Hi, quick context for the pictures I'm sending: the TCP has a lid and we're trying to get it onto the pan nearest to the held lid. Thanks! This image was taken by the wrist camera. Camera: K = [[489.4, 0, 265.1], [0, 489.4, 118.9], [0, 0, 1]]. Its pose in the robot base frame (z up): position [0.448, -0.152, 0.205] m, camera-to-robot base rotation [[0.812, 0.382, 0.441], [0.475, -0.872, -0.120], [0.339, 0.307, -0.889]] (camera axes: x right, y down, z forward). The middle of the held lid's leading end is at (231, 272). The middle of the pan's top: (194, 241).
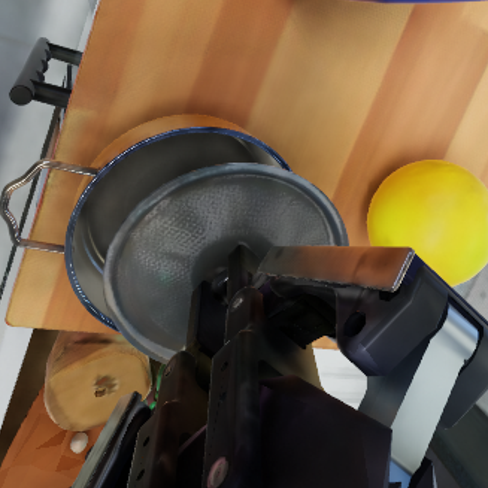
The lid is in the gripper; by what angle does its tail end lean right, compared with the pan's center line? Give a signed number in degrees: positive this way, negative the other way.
-8
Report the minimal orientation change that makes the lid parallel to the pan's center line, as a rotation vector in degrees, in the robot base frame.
[-5, 6, 0]
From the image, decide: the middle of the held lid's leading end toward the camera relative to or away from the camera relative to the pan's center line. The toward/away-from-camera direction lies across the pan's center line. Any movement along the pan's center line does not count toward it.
Away
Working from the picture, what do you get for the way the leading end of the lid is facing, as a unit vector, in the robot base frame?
[0.10, 0.09, -0.99]
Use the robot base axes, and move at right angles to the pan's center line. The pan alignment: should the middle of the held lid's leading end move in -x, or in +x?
-x
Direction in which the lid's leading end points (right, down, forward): [-0.21, -0.34, 0.92]
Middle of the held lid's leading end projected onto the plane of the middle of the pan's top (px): (224, 256)
